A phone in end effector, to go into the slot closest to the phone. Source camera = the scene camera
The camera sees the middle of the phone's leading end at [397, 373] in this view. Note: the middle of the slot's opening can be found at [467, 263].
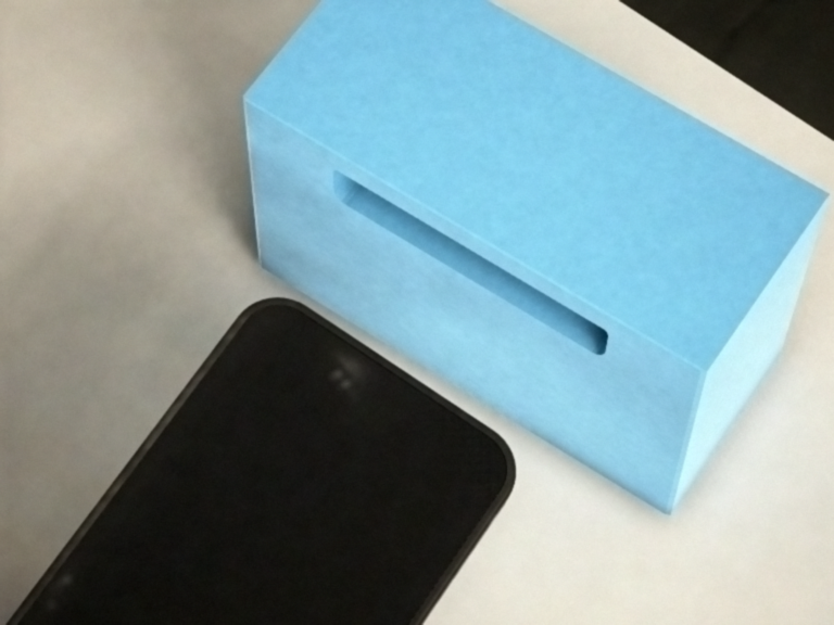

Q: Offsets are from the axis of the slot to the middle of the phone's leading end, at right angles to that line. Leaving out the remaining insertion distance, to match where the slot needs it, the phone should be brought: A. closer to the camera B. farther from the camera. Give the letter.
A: B
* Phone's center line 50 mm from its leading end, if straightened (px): [258, 558]
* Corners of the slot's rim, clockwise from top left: [332, 168], [608, 332], [604, 359], [334, 197]
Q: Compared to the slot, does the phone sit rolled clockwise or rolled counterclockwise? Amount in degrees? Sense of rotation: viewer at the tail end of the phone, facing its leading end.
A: Clockwise, 8°
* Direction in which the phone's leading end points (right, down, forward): [0.55, -0.76, 0.36]
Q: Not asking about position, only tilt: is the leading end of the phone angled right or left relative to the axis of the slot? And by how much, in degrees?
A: Left, 1°
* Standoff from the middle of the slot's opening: 33.1 mm
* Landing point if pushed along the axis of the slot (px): [484, 257]
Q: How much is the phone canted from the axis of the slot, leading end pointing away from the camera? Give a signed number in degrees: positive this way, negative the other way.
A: -1
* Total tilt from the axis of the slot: 2°
